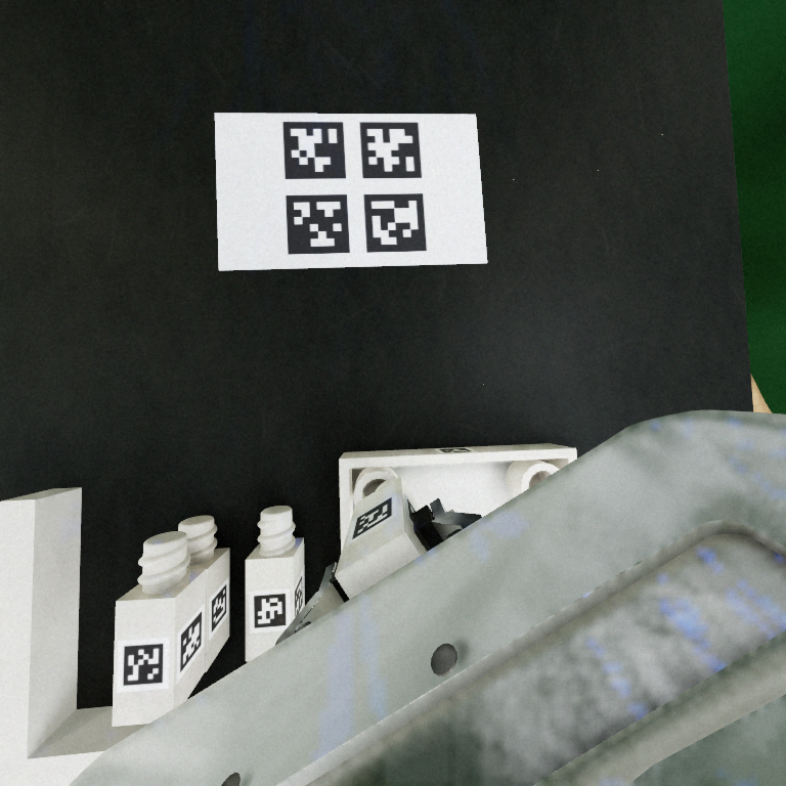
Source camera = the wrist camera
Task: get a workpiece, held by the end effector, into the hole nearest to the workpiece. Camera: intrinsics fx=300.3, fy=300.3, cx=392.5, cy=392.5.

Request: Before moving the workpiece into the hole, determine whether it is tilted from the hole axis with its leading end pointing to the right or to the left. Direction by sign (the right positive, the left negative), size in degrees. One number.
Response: 4
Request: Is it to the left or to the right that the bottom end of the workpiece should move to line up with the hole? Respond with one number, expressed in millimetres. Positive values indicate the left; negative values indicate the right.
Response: 7.9
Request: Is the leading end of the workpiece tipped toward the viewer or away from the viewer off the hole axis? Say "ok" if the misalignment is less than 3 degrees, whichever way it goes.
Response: toward
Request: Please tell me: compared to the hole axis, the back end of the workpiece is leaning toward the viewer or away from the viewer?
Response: away
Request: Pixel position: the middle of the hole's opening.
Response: [380, 496]
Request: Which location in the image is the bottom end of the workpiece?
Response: [392, 494]
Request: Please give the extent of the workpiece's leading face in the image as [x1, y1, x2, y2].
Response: [376, 478, 407, 509]
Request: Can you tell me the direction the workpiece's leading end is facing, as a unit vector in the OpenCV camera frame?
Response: [0.00, -0.05, 1.00]
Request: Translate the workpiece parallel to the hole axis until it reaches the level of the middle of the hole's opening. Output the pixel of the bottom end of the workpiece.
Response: [391, 493]
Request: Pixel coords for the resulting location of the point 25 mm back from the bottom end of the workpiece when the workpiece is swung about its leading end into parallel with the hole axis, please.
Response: [394, 506]
